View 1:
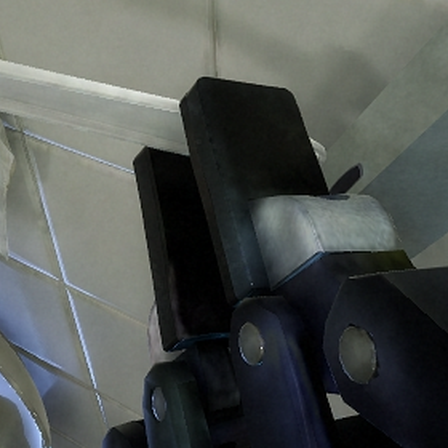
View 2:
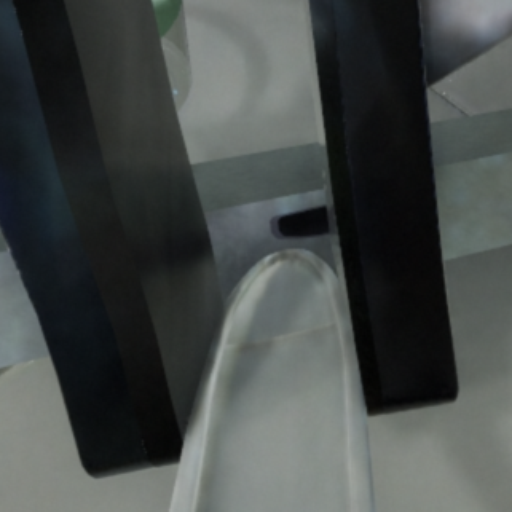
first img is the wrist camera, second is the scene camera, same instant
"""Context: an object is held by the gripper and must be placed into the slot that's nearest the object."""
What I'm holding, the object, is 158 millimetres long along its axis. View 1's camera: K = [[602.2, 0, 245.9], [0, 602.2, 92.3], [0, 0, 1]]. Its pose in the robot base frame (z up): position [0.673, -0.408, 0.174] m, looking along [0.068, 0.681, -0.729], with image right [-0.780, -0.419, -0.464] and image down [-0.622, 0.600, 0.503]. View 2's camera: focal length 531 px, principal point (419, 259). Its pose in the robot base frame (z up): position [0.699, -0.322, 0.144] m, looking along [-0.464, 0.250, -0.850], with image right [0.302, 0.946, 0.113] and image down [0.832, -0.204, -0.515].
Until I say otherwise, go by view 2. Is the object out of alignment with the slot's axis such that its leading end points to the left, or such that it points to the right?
right
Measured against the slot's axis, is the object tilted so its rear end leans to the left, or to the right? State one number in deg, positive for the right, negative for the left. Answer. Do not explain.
-5
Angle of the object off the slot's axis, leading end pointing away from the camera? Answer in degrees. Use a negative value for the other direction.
5
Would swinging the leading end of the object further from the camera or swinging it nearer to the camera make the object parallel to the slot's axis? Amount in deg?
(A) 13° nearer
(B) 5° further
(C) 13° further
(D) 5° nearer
D
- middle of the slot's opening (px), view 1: (341, 187)
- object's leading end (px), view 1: (323, 159)
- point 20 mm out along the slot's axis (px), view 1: (260, 171)
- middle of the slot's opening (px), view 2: (328, 219)
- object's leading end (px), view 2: (286, 256)
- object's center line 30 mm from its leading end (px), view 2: (277, 379)
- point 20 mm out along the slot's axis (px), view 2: (357, 274)
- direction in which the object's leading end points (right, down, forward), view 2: [-0.21, -0.34, 0.92]
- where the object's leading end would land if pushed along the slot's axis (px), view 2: (280, 233)
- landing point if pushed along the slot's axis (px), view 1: (358, 166)
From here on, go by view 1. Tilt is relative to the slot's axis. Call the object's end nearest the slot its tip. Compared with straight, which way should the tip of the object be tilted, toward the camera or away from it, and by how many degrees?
Toward the camera, 7°
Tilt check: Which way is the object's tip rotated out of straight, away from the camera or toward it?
The tip is rotated 7° away from the camera.
